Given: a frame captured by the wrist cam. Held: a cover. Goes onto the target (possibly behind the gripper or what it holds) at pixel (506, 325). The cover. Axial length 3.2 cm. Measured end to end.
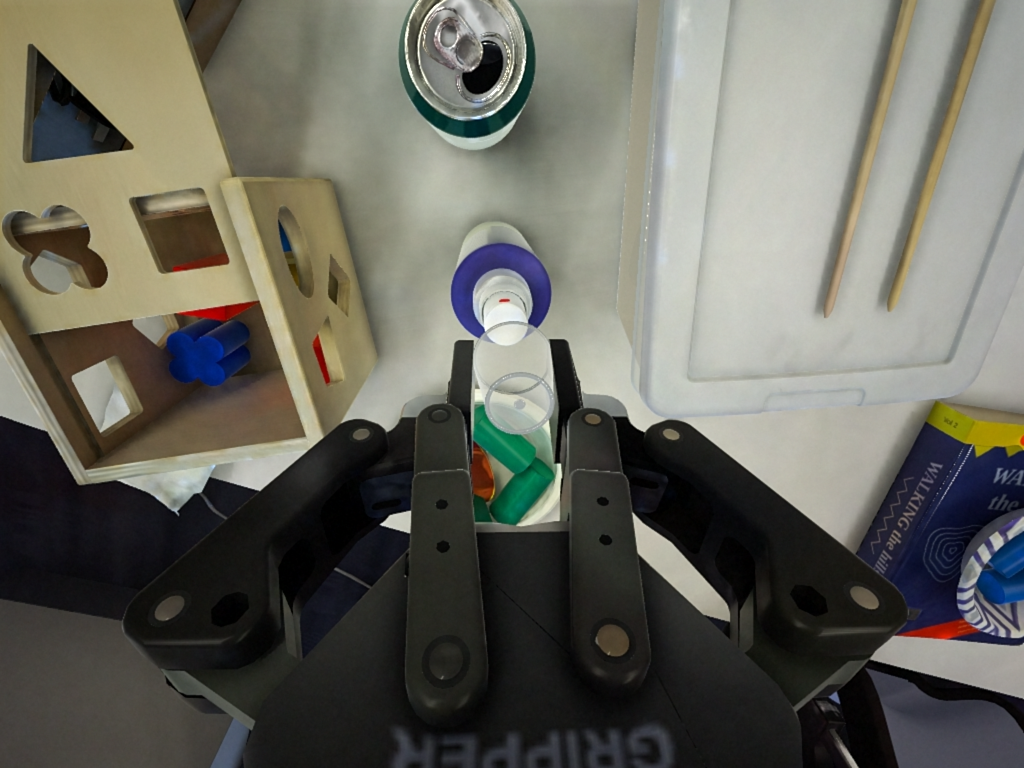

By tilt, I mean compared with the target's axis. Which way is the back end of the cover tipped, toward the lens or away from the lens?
Away from the lens
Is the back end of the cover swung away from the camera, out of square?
Yes
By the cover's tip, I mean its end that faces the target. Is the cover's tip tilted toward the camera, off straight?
Yes.
